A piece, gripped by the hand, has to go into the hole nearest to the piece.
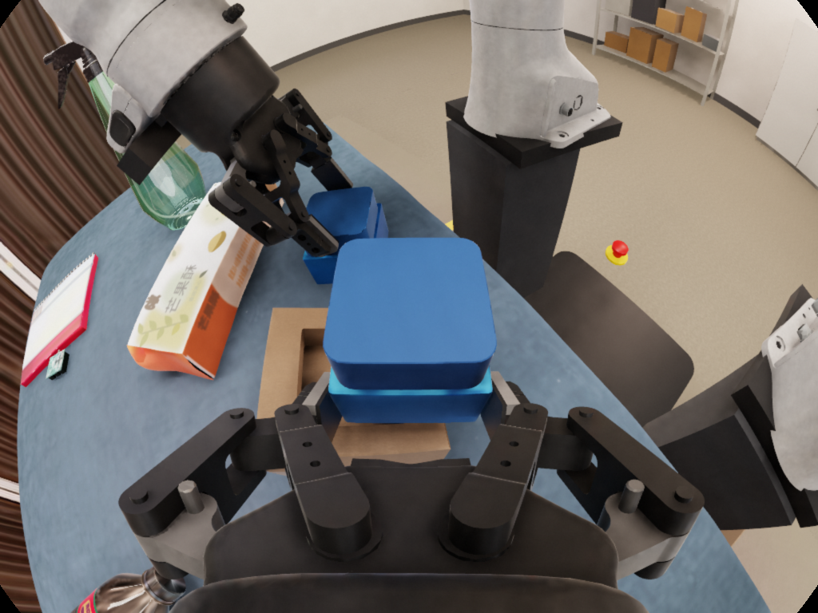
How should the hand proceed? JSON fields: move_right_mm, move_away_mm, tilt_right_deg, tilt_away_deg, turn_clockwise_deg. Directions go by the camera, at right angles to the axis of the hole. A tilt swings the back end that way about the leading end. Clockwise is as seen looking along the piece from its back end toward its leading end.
{"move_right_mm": -28.1, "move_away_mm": 3.1, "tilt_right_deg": 8, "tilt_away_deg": 10, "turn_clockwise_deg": -8}
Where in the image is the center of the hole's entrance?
(356, 372)
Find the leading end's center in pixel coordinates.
(410, 364)
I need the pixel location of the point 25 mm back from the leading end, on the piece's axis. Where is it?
(410, 339)
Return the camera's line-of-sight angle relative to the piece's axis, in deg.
27°
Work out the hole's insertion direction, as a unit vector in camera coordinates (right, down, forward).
[-0.15, 0.71, 0.69]
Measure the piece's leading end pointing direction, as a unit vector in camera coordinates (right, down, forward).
[0.01, 0.59, 0.81]
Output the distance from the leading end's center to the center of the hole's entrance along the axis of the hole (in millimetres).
20.2 mm
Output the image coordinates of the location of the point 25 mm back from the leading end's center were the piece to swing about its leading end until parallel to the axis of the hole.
(418, 332)
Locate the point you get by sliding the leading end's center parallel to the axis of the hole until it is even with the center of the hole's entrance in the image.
(405, 384)
